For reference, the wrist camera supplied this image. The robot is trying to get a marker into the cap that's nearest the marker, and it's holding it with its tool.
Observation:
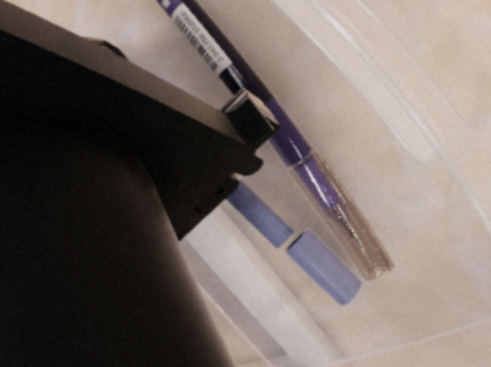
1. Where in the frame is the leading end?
(285, 239)
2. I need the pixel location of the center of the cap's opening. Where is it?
(295, 240)
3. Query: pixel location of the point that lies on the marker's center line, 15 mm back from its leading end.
(256, 211)
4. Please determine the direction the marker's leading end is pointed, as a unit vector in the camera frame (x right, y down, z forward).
[0.71, 0.69, -0.10]
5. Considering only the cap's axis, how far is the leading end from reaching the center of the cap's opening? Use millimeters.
2.9 mm
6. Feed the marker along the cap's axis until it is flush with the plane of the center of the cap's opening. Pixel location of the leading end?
(291, 245)
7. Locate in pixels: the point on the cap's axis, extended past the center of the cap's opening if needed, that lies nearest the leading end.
(290, 235)
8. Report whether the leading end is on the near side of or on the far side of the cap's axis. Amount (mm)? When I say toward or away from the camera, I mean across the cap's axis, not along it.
Unclear from this view: probably between 20.0 mm to the near side and 8.0 mm to the far side. A closer look or another angle would help.
